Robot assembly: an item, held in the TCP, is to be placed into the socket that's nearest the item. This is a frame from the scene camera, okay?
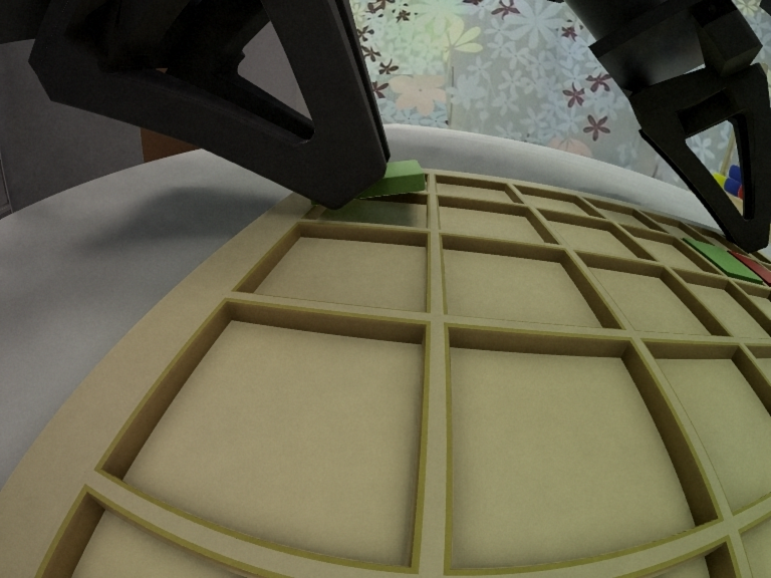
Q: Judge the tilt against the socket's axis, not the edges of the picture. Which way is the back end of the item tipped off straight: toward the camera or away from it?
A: The back end is tipped away from the camera.

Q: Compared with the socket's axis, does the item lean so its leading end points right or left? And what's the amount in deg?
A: right, 10 degrees

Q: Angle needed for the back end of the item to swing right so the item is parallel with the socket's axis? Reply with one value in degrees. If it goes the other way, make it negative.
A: +10

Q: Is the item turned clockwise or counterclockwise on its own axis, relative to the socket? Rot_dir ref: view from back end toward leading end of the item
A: counterclockwise

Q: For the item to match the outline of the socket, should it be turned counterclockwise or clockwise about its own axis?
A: clockwise

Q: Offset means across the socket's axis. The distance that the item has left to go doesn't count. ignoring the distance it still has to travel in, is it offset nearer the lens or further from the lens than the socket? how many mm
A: further from the lens, 3.3 mm

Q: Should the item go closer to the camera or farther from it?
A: Closer

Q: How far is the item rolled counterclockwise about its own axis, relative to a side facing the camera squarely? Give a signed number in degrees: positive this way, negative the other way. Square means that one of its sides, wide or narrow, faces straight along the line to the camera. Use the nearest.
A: -5

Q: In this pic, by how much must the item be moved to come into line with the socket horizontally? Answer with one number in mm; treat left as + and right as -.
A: -0.8 mm
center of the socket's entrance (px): [373, 203]
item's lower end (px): [370, 186]
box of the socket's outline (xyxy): [303, 187, 428, 227]
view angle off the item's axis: 79 degrees
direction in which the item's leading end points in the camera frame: [0.13, 0.87, 0.47]
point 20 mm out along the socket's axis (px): [376, 119]
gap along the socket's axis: 3.3 mm
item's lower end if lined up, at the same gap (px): [374, 190]
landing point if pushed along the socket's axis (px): [370, 199]
